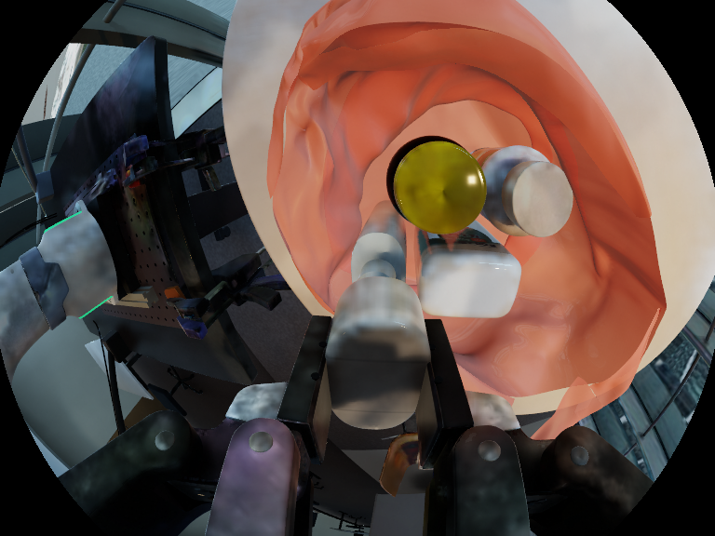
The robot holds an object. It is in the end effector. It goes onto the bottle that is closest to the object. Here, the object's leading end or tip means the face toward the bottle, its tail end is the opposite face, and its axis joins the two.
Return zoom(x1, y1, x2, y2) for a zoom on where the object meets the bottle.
zoom(300, 190, 520, 410)
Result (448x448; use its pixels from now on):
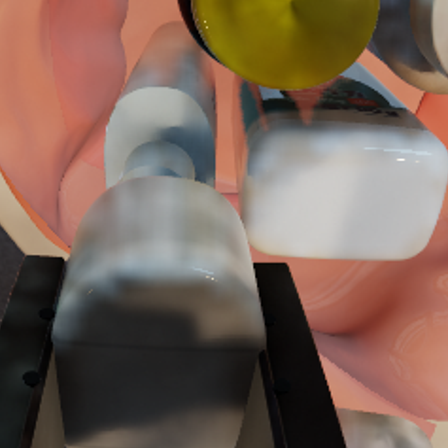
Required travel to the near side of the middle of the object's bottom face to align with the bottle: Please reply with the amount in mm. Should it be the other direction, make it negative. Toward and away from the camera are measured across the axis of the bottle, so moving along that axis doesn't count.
-3.9
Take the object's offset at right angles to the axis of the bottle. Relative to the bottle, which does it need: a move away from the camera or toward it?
away
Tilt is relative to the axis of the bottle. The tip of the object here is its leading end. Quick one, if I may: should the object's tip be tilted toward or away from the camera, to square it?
Toward
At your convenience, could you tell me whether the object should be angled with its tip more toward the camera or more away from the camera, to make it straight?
Toward
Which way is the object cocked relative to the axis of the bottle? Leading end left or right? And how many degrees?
Left, 5 deg
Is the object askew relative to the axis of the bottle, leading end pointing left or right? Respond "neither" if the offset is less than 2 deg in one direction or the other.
Left
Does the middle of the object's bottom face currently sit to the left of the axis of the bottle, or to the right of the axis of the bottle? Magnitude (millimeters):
Right, 4.2 mm
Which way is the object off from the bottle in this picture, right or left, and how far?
Right, 4.2 mm
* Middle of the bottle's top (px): [153, 201]
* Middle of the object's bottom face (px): [156, 304]
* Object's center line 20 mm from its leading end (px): [154, 401]
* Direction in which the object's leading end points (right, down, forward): [0.07, -0.40, 0.91]
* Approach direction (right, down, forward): [0.16, -0.42, 0.89]
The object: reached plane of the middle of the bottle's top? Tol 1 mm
No
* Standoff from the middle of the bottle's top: 38.8 mm
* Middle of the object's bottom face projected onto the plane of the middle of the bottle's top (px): [174, 189]
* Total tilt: 5 deg
